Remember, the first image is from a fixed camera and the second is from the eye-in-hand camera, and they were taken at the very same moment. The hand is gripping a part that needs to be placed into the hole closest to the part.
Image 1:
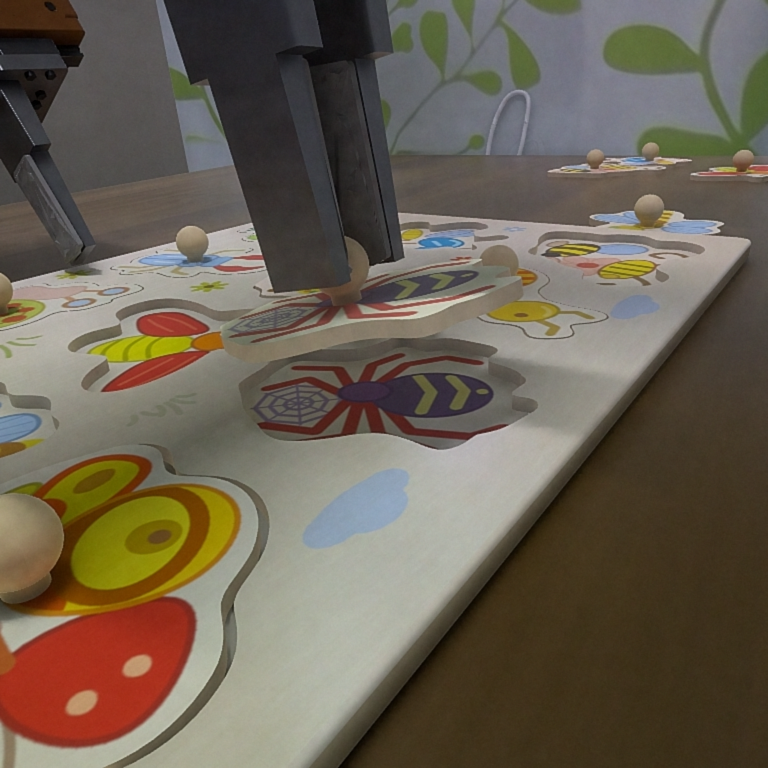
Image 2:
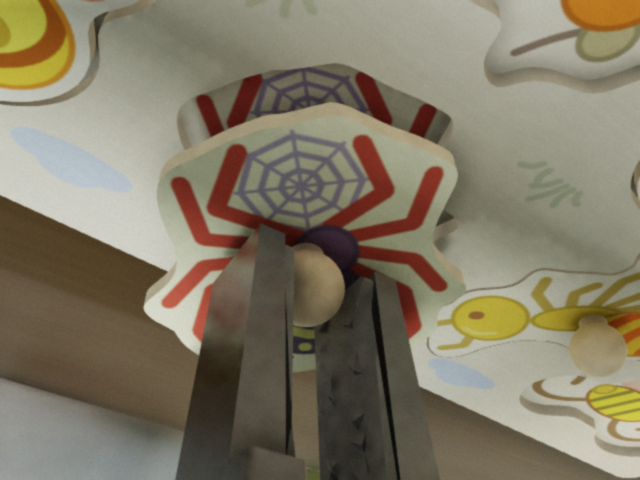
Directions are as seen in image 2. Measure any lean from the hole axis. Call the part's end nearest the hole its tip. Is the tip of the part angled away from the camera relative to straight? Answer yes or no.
yes
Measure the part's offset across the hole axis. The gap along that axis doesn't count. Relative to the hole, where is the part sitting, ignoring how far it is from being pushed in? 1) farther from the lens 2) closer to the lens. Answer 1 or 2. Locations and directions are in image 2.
2
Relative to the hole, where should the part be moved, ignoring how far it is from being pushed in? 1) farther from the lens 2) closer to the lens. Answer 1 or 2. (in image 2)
1
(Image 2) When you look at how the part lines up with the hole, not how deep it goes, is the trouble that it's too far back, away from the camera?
No
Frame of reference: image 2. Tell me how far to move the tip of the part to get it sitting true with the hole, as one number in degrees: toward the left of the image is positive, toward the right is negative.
-6°
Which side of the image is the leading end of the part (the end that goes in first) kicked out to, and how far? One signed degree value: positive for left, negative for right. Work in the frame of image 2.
6°
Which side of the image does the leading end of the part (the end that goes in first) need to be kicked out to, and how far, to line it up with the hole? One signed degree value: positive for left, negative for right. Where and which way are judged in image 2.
-6°
